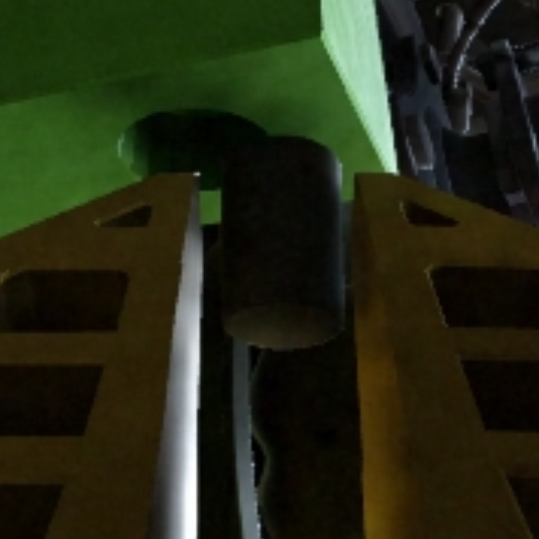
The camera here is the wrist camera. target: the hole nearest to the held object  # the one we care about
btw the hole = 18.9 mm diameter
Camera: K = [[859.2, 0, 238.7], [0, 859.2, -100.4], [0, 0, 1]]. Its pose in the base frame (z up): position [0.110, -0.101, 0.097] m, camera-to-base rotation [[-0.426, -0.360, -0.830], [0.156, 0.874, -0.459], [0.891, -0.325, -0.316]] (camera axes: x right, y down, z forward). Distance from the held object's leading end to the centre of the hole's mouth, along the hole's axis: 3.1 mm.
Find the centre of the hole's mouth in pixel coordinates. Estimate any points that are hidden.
(196, 151)
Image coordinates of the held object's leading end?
(280, 165)
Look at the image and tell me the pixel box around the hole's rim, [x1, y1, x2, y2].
[118, 108, 275, 190]
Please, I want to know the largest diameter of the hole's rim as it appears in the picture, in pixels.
157
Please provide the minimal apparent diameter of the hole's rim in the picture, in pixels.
82
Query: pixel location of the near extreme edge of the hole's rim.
(194, 107)
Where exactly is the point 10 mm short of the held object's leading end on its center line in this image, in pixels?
(281, 249)
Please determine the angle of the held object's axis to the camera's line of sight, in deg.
60
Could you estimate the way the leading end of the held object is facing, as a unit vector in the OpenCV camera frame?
[0.02, -0.68, 0.74]
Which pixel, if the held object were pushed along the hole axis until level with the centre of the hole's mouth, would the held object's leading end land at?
(279, 141)
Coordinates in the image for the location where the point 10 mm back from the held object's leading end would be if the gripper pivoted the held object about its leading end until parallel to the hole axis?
(283, 250)
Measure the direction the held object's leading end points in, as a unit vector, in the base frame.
[-0.38, -0.93, 0.01]
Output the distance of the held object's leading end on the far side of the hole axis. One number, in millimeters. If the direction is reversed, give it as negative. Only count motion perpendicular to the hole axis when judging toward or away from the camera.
-2.4
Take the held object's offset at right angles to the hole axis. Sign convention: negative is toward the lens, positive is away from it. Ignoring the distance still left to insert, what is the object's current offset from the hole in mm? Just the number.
-2.4
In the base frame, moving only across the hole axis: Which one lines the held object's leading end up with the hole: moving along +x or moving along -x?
+x
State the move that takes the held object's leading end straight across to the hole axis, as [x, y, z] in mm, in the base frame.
[2.2, -0.9, -9.9]
